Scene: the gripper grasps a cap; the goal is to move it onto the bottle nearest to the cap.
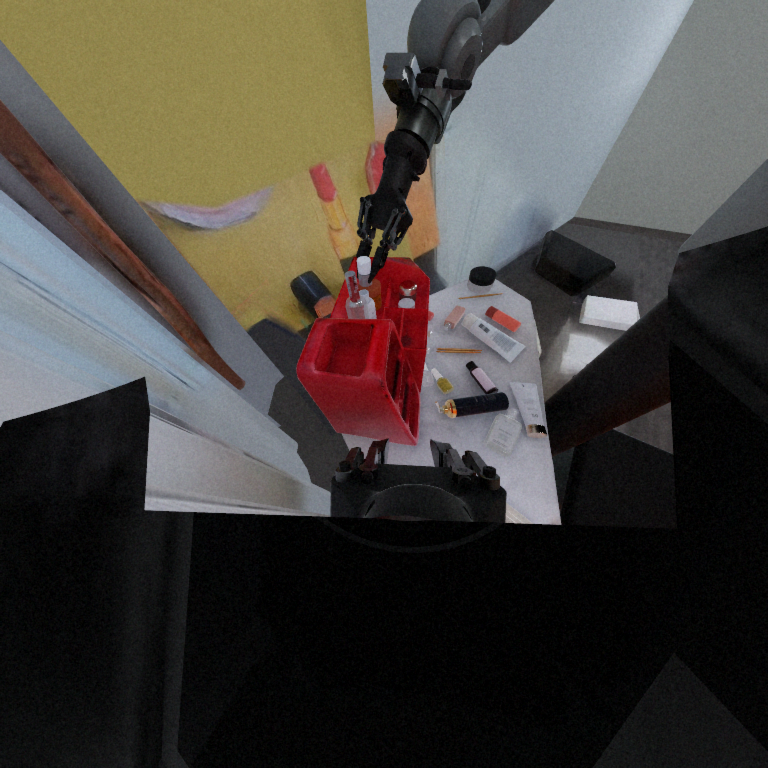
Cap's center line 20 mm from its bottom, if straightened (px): [364, 273]

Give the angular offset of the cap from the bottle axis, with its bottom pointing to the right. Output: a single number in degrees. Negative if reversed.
-3
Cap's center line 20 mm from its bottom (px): [364, 273]
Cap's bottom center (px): [365, 283]
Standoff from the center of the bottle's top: 16 mm
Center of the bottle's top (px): [363, 292]

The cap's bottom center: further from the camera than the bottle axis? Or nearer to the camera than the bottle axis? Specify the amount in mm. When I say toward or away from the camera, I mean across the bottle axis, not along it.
Can't tell exactly from this view: probably between 1 mm nearer and 13 mm further. A closer look or another angle would help.
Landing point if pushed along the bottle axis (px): [366, 290]
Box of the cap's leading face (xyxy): [359, 279, 372, 287]
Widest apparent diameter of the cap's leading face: 13 px
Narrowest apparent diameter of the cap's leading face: 8 px
